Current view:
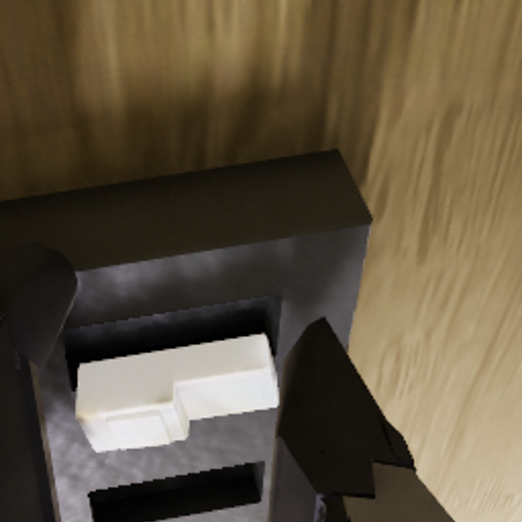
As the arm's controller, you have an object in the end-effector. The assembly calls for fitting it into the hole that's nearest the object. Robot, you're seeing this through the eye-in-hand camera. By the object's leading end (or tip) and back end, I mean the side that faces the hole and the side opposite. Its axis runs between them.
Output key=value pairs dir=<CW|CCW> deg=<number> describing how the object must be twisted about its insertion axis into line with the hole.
dir=CW deg=13

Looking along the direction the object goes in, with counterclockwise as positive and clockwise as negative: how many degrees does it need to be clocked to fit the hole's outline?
-13°

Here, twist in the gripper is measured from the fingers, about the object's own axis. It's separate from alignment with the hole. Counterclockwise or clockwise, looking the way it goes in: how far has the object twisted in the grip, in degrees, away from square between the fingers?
counterclockwise, 12 degrees

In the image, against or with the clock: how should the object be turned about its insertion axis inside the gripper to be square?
with the clock

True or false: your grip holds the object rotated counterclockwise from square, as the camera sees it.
True

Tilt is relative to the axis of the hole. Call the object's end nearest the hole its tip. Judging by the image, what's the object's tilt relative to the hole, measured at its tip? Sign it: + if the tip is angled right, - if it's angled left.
11°
